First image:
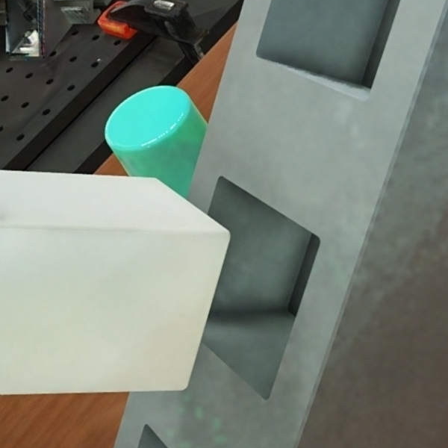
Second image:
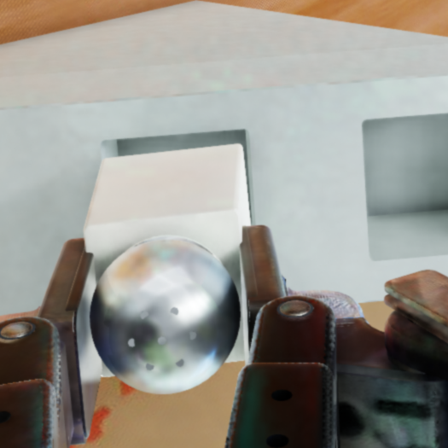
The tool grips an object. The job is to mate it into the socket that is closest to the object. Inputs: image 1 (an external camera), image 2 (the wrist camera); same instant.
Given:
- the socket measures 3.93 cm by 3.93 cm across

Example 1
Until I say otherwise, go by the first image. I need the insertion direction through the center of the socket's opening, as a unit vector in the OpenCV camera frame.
[0.65, 0.08, 0.76]
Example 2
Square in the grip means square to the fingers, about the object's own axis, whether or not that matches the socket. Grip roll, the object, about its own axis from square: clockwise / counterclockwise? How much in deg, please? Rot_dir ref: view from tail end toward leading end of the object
2° counterclockwise
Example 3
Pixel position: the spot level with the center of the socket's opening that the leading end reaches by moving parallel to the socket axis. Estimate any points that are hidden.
x=237, y=276
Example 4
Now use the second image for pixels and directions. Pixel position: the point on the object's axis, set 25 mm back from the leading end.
x=175, y=247
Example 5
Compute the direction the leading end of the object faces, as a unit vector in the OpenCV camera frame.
[-0.06, -0.03, 1.00]
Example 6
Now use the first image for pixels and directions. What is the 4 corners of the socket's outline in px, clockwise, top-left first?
x=219, y=174, x=321, y=238, x=267, y=402, x=176, y=318
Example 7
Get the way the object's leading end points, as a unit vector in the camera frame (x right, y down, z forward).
[0.70, 0.11, 0.71]
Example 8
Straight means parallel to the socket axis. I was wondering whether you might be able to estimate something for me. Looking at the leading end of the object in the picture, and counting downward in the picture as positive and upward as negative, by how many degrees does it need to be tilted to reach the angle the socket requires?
-2°
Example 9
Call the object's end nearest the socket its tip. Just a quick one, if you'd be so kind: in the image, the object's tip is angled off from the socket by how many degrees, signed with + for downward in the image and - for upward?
+2°
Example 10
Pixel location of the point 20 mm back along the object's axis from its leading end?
x=78, y=276
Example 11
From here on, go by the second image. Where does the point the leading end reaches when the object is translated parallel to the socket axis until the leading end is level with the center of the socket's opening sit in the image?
x=181, y=198
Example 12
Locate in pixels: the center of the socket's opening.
x=180, y=206
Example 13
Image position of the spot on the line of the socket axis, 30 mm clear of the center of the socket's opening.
x=176, y=245
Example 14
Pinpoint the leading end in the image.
x=179, y=219
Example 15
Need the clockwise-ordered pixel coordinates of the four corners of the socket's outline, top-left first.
x=99, y=140, x=248, y=128, x=258, y=271, x=112, y=284
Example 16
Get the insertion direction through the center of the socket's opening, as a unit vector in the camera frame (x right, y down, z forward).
[-0.06, -0.11, 0.99]
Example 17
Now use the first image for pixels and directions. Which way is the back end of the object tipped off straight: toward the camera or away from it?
The back end is tipped away from the camera.
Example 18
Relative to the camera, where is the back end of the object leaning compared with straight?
Away from the camera
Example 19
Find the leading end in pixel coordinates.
x=171, y=277
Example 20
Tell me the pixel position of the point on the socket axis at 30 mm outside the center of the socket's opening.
x=123, y=286
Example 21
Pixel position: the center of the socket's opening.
x=242, y=282
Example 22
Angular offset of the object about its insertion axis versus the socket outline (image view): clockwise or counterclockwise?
counterclockwise
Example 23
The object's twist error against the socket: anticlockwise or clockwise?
The twist error is anticlockwise.
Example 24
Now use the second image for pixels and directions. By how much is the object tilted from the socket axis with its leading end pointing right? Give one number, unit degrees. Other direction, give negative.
+1
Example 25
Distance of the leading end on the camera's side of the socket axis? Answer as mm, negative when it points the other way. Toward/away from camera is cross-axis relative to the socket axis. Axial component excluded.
+2.3
